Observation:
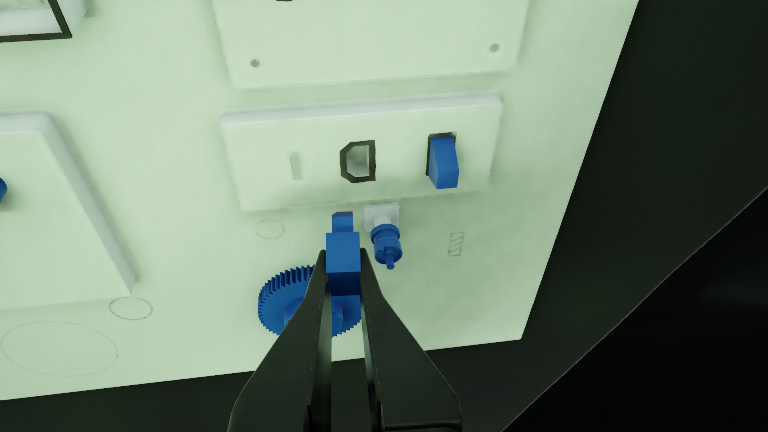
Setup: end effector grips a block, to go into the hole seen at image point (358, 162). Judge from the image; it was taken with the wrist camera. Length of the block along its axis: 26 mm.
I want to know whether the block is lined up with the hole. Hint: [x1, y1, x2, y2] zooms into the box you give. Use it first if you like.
[200, 110, 430, 340]
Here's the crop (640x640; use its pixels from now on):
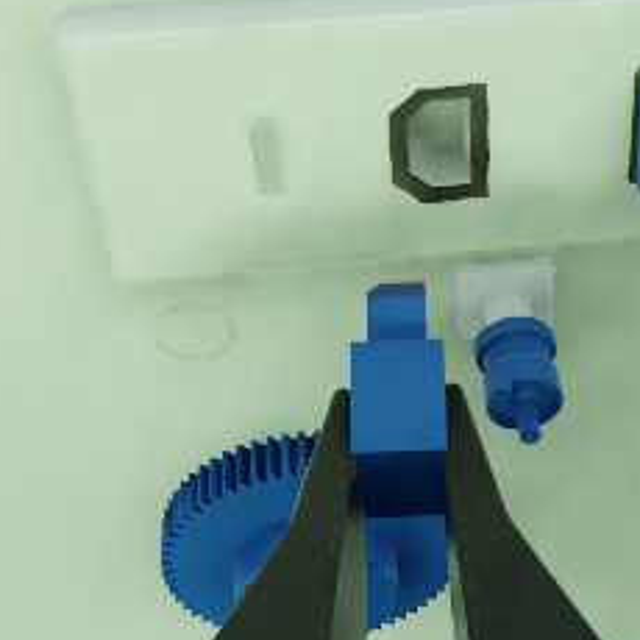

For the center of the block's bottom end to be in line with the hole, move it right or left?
right

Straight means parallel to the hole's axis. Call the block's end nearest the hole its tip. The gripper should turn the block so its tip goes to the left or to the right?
So the tip goes to the left.

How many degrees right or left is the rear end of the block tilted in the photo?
4° left.

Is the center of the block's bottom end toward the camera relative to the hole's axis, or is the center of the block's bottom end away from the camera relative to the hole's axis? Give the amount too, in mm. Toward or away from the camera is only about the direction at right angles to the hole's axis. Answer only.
toward, 1 mm

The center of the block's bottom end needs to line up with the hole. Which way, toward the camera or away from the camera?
away

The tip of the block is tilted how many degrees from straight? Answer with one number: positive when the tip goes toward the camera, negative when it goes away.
+13°

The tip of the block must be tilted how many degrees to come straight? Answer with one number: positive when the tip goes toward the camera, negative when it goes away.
-13°
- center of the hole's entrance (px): [439, 146]
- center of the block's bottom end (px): [396, 314]
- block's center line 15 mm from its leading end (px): [399, 409]
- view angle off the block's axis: 59°
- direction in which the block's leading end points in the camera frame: [-0.06, -0.85, 0.52]
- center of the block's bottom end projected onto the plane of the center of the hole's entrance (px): [378, 149]
